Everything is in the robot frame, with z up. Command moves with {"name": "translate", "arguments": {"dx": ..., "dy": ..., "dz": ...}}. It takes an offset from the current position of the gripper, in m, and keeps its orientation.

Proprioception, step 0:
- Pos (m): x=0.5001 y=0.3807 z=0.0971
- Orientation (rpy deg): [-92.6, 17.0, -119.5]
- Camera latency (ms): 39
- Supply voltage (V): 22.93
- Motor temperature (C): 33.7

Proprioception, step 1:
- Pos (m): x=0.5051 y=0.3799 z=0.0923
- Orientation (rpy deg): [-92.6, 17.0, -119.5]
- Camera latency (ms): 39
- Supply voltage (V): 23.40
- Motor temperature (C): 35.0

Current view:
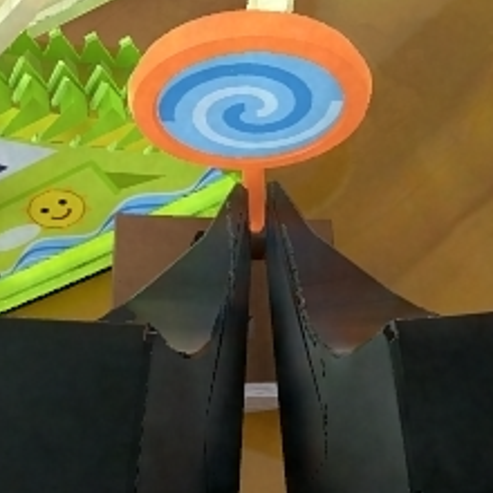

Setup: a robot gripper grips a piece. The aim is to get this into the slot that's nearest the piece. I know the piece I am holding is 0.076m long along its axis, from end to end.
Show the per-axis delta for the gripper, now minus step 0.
x=0.0050 y=-0.0008 z=-0.0048
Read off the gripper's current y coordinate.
0.3799 m
